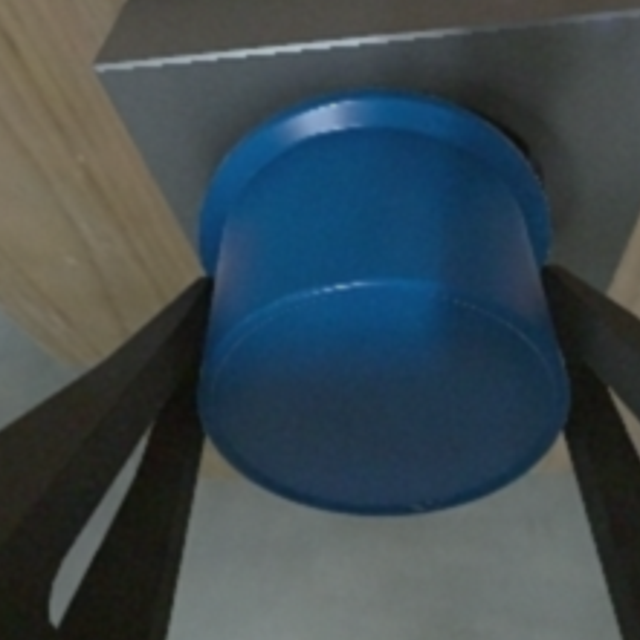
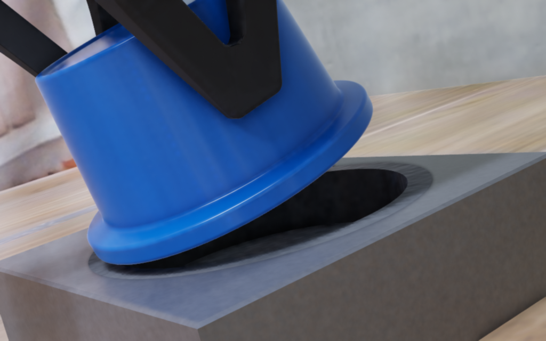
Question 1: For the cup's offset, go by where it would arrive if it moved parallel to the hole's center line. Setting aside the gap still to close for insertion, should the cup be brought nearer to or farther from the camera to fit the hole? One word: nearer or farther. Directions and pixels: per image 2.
farther

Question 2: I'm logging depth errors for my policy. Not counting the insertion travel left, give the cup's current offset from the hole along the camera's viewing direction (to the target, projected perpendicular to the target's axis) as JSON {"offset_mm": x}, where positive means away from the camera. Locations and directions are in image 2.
{"offset_mm": -7.2}

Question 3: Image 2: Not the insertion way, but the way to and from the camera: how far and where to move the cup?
7.2 mm farther from the camera

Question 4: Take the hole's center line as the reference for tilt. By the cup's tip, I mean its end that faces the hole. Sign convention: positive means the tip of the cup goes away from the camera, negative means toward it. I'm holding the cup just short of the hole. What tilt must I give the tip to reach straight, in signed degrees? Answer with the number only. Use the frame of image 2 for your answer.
-8

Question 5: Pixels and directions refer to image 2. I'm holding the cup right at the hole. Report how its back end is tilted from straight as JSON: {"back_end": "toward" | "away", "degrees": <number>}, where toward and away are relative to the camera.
{"back_end": "toward", "degrees": 8}

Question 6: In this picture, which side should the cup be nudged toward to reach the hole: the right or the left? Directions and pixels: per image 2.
It should be nudged toward the right.

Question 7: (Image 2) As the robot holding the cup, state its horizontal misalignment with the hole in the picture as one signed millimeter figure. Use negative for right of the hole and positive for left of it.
+4.3 mm

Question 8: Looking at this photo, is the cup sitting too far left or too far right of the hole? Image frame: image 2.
It's sitting too far left.

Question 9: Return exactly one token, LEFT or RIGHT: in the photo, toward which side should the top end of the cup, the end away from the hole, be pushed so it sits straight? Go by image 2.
RIGHT
